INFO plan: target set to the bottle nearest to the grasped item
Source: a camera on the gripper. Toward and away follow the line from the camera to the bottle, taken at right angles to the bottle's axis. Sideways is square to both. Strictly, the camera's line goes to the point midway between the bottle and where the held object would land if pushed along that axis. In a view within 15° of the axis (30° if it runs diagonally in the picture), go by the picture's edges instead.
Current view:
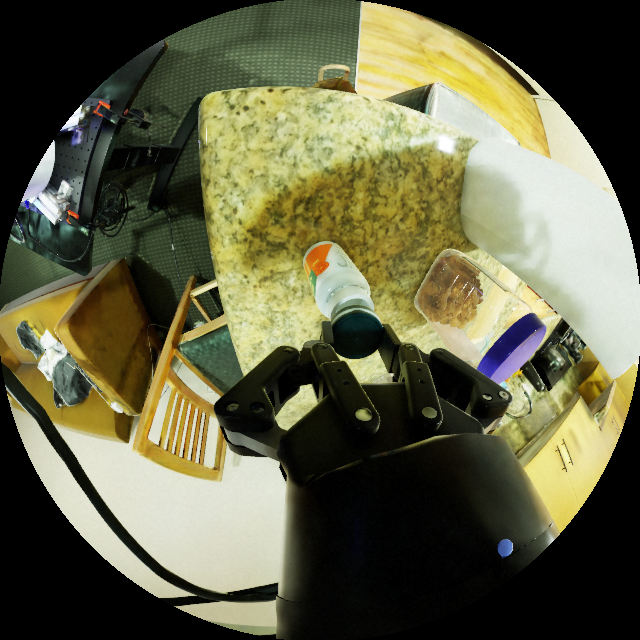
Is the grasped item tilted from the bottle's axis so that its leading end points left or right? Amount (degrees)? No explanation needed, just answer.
6 deg right
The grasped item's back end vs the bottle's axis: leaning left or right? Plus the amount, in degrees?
6 deg left
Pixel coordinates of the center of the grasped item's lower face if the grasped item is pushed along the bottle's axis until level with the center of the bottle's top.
[348, 315]
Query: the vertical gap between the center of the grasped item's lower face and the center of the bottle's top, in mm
15.8
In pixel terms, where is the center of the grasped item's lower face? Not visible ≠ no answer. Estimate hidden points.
[354, 328]
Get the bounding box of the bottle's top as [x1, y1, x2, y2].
[330, 294, 374, 331]
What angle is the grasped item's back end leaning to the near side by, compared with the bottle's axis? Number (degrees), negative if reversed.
15
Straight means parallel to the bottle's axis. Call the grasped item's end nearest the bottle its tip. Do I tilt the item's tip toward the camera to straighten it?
Yes.
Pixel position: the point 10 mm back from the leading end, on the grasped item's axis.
[356, 335]
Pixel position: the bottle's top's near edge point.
[345, 297]
